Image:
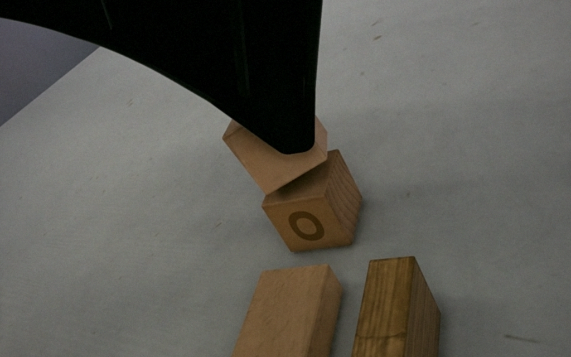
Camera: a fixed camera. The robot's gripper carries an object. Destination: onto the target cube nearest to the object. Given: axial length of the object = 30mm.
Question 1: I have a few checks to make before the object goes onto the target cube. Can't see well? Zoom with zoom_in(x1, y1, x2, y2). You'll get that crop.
zoom_in(230, 110, 400, 280)
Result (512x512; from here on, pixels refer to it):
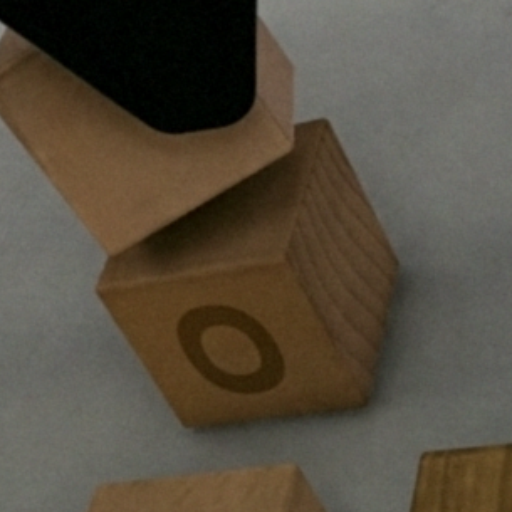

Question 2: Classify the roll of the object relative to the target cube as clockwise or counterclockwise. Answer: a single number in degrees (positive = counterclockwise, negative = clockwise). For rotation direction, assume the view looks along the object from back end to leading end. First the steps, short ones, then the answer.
Across its leading end, its midline runs from (121, 212) to (296, 106)
Matched to the target cube, that would run from (128, 196) to (292, 122)
So it's rolled about 18° counterclockwise
Answer: 18

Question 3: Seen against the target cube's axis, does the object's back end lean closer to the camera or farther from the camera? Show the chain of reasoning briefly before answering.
If it were straight, the object would be seen about 59° from end-on
It's seen about 72° from end-on
Its back end leans 72 - 59 = 13° farther from the camera, so its leading end points closer to the camera
Answer: Farther

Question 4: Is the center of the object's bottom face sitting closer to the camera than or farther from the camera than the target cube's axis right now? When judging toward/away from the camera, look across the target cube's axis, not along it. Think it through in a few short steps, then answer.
Leading end at (207, 160), target cube at (211, 200)
Gap along the axis ≈ 5.3 mm
Pushed straight on, it lands at (223, 188)
Its miss has a component of 4.6 px farther from the camera
Scale that way ≈ 3.77 px/mm
Offset = 4.6 / 3.77 = 1.2 mm
Answer: Farther

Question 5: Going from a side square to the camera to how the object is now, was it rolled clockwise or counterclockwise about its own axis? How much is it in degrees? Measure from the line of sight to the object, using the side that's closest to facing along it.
16 degrees clockwise

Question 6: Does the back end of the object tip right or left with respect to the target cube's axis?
Left

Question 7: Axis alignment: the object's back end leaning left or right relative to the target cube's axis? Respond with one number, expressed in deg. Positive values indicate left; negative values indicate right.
6

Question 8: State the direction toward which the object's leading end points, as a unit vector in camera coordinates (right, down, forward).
[0.57, 0.76, 0.31]

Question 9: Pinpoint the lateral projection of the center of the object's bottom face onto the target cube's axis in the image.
(195, 172)
